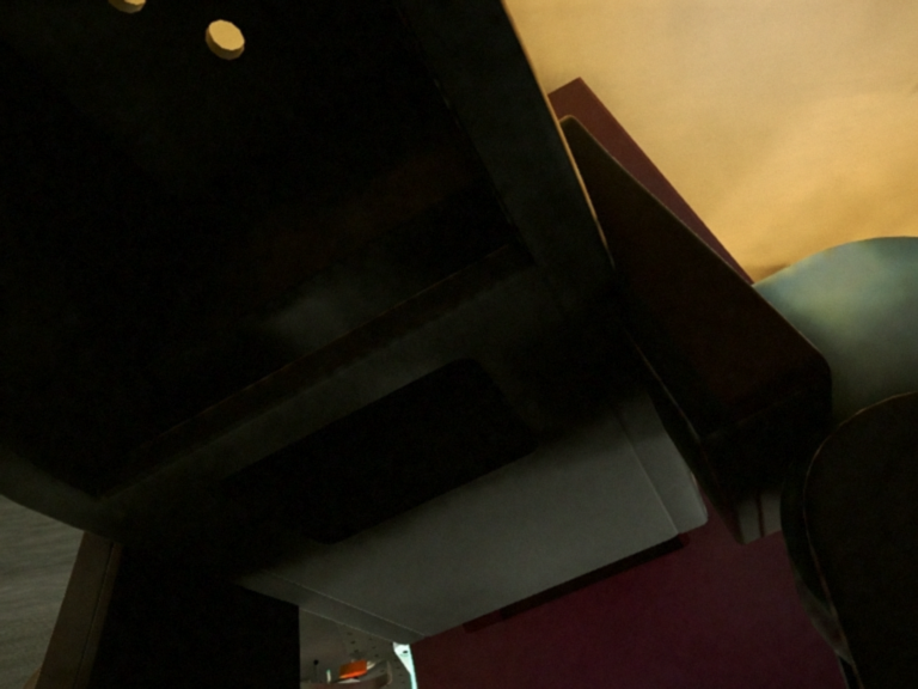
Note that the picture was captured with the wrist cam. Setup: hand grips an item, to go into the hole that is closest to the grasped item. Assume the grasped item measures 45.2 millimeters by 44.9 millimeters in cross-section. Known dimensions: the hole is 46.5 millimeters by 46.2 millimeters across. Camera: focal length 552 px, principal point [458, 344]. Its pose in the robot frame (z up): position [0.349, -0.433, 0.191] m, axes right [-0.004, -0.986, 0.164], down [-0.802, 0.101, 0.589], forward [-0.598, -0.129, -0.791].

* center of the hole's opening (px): [531, 478]
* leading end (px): [504, 449]
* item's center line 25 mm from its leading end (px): [428, 364]
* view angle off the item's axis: 35°
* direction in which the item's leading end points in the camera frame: [0.45, 0.56, 0.70]
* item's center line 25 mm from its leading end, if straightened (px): [444, 383]
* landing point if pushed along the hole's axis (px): [549, 498]
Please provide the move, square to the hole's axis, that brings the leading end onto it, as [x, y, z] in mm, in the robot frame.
[0.6, 2.5, -5.2]
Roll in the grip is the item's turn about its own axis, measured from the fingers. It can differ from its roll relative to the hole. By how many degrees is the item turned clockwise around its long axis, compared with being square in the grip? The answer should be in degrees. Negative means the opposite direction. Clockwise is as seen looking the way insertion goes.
1
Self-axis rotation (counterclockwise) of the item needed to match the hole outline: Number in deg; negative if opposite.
1
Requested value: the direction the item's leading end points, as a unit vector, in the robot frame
[-0.87, -0.47, -0.15]
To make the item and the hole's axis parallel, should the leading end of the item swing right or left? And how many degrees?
5° left
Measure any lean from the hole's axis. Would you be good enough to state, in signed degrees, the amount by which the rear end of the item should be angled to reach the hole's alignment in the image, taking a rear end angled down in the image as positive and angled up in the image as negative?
+7°
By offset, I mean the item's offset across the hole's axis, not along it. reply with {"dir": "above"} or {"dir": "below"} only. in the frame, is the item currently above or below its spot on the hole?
{"dir": "below"}
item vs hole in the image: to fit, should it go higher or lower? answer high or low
high
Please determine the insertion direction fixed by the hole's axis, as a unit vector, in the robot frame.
[-0.86, -0.41, -0.29]
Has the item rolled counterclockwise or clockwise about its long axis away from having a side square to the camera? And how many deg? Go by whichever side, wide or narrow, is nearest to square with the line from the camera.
21° clockwise
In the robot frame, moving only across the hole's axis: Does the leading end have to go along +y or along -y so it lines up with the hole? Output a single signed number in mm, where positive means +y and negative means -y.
2.5
